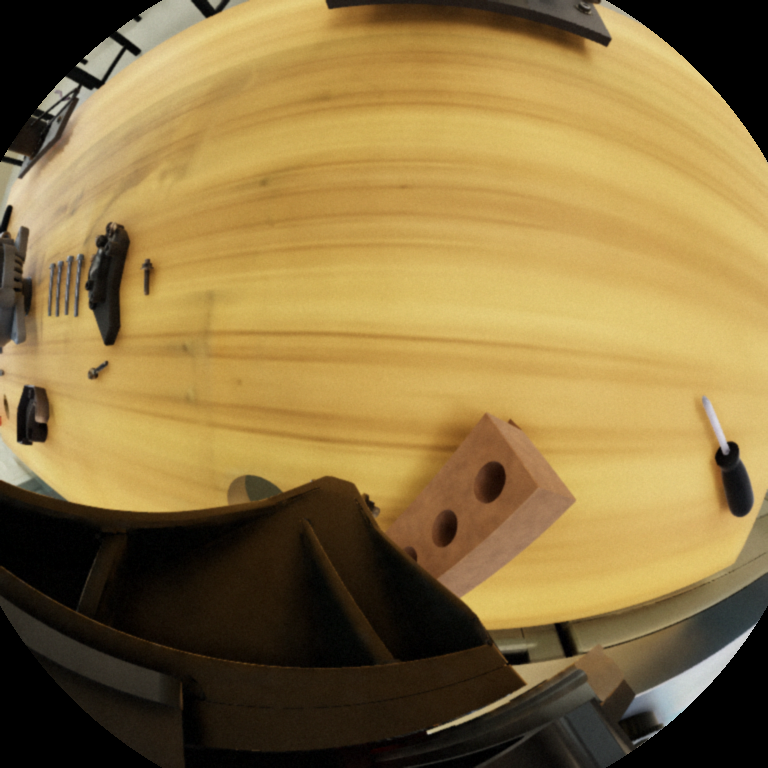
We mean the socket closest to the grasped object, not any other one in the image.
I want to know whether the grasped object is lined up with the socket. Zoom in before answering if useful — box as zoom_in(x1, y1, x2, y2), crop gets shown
zoom_in(350, 450, 480, 580)
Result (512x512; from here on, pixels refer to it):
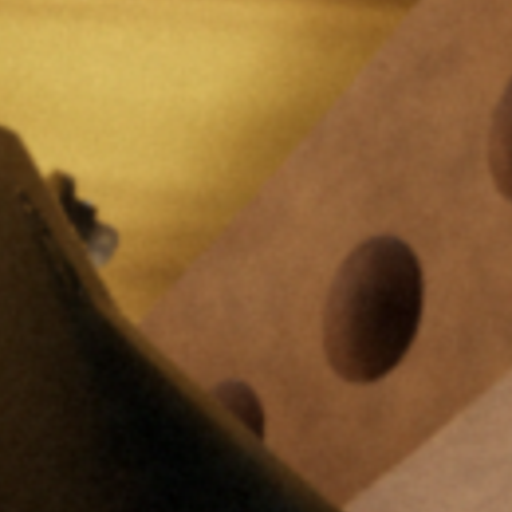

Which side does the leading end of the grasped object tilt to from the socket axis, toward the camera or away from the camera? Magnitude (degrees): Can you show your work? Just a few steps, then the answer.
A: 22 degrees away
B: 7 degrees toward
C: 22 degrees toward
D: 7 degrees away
Leading end at [110, 248]
10 mm back along its center line: [14, 208]
If it were straight, that would be at [14, 221]
The difference has a component of 5.1 px away from the camera
At about 3.97 px/mm, that's 5.1 / 3.97 = 1.3 mm
Its rear end leans asin(1.3 / 10) = 7° that way, so its leading end points toward the camera
Answer: B

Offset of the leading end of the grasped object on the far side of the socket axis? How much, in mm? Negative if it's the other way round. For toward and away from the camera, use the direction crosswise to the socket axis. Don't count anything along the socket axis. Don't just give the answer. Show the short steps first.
Leading end at [110, 248], socket at [370, 309]
Gap along the axis ≈ 27.3 mm
Pushed straight in, it lands at [338, 304]
Its miss has a component of 32.0 px away from the camera
Scale that way ≈ 5.89 px/mm
Offset = 32.0 / 5.89 = 5.4 mm
Answer: 5.4

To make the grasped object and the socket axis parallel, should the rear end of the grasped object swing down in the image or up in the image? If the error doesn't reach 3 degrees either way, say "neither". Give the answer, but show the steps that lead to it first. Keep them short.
Leading end at [110, 248]
10 mm back along its center line: [14, 208]
If it were straight, that would be at [14, 221]
The difference has a component of 12.6 px up in the image
At about 10.68 px/mm, that's 12.6 / 10.68 = 1.2 mm
Its rear end leans asin(1.2 / 10) = 7° that way, so its leading end points down in the image
Answer: Down
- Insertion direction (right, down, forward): [0.86, 0.40, 0.32]
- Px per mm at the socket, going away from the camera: 6.1
